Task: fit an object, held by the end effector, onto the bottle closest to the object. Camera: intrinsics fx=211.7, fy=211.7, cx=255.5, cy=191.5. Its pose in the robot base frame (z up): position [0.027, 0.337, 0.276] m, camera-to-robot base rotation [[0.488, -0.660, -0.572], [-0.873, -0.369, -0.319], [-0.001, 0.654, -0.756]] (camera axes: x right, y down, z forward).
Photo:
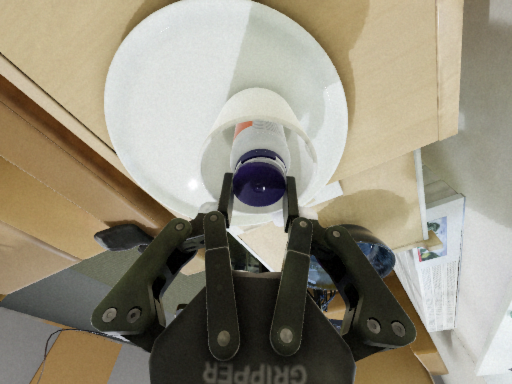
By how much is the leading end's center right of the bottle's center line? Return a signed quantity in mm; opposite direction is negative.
-1.7

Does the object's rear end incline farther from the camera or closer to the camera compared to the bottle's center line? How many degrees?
closer, 1°

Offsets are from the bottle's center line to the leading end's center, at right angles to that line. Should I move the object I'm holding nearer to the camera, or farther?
I should move it nearer.

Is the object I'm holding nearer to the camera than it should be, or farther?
It's farther than it should be.

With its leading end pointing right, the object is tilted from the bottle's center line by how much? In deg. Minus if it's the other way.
+2

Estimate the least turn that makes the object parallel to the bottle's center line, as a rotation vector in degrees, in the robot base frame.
[2, 0, 0]

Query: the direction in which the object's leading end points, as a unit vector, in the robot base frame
[0.01, -0.03, -1.00]

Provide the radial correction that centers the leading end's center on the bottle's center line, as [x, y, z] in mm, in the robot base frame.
[2.3, -0.5, 0.0]

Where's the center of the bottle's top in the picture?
(260, 179)

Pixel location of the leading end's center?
(258, 183)

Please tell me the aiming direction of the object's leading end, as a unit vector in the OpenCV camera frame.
[0.03, -0.65, 0.76]

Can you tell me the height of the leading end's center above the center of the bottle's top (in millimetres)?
2.3 mm
